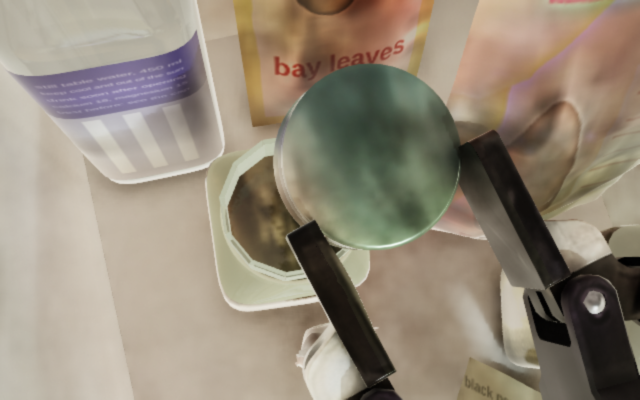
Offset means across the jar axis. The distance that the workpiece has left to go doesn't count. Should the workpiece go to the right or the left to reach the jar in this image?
The left
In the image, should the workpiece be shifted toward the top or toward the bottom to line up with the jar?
Toward the bottom
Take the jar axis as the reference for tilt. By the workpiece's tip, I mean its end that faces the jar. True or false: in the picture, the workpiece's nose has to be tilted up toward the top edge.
False
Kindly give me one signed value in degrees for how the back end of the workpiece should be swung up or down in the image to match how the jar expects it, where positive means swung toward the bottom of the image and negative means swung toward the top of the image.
-11°
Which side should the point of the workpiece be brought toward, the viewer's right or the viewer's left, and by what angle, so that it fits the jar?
The viewer's right, 6°
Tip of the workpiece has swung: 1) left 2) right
1
